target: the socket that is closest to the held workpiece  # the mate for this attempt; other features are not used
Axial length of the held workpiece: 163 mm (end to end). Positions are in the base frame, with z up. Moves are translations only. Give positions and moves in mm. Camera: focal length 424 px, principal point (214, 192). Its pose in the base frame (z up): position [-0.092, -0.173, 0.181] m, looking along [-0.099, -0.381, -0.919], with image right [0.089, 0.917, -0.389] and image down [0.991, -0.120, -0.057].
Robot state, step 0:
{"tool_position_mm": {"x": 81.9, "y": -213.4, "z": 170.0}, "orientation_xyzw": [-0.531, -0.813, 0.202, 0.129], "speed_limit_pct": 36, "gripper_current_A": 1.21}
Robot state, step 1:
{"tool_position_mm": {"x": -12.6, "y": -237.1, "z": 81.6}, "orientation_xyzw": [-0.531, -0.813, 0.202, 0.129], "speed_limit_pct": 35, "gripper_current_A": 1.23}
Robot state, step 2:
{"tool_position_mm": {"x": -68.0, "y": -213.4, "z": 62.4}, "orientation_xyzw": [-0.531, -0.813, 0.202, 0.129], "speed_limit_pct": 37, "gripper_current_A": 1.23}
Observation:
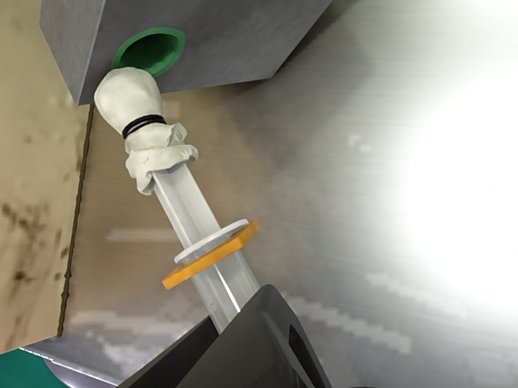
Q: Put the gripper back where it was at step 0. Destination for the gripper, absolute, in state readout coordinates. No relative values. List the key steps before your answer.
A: Now at {"x": -68.0, "y": -213.4, "z": 62.4}
Move by {"x": 149.9, "y": 0.0, "z": 107.6}
x: -68.0 + 149.9 = 81.9
y: -213.4 + 0.0 = -213.4
z: 62.4 + 107.6 = 170.0
Final answer: {"x": 81.9, "y": -213.4, "z": 170.0}
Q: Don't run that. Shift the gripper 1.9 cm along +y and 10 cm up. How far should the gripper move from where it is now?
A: {"x": 0.0, "y": 19.0, "z": 100.0}
